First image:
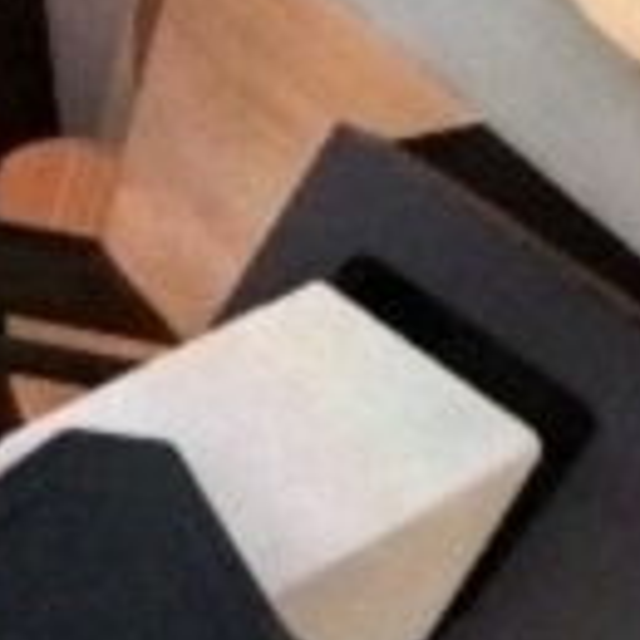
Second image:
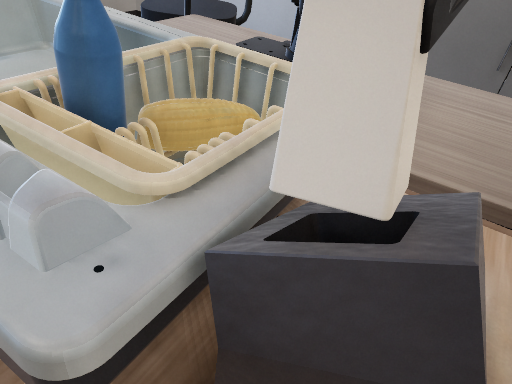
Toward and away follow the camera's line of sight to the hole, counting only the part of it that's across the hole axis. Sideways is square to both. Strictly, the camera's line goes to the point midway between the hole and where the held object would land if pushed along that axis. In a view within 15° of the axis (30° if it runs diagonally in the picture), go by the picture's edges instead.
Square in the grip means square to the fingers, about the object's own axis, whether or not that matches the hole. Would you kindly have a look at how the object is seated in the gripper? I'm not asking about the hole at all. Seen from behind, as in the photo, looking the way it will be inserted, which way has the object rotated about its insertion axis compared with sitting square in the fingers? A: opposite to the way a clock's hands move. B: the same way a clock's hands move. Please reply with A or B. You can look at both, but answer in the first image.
A
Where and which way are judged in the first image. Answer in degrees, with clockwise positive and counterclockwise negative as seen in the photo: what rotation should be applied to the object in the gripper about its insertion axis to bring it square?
+3°
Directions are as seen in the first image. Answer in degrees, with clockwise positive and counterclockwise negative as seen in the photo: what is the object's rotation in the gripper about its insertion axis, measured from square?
-3°
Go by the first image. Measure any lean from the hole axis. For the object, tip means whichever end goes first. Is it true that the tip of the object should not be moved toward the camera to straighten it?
Yes
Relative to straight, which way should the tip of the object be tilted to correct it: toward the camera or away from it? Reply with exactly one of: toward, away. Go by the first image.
away
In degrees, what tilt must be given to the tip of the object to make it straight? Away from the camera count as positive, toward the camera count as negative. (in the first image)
+20°
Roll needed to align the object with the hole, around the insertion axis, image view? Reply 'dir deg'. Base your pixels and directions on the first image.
cw 2
